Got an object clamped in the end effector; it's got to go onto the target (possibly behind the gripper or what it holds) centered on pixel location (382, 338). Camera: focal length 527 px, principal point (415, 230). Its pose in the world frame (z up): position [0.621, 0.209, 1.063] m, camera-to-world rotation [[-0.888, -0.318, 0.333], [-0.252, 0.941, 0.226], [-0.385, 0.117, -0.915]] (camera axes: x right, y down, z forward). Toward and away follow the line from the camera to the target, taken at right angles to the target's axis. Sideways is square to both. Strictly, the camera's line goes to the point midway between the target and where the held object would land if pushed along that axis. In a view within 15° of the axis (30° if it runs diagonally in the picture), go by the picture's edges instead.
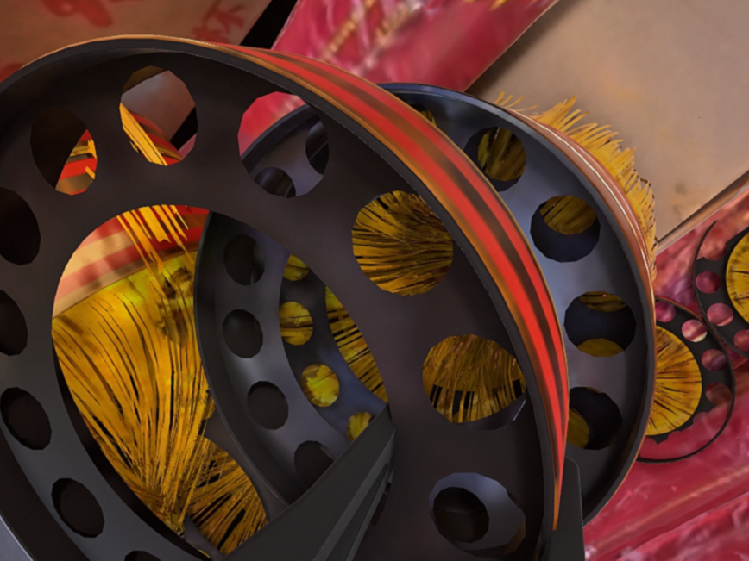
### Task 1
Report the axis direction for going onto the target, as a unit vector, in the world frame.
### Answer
[0.00, 0.00, -1.00]
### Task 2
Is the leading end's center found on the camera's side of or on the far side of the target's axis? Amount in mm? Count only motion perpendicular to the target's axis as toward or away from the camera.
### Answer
14.5 mm to the far side
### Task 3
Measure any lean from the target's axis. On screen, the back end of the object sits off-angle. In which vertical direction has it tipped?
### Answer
Down
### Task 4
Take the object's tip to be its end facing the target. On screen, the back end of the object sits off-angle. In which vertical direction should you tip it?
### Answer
Up
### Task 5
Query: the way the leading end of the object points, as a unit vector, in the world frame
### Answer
[0.09, -0.10, -0.99]
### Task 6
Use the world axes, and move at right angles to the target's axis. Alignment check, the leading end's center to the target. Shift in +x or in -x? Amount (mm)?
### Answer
19.4 mm -x
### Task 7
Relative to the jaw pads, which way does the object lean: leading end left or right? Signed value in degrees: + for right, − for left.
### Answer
0
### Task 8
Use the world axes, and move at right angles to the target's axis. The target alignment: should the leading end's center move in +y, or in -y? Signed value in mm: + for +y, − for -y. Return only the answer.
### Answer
-2.5
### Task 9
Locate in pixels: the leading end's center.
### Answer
(259, 361)
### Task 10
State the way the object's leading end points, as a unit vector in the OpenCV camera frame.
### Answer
[0.33, -0.24, 0.91]
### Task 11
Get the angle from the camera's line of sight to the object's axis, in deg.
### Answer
45
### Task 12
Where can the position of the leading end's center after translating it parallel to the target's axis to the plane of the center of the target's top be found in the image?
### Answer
(332, 323)
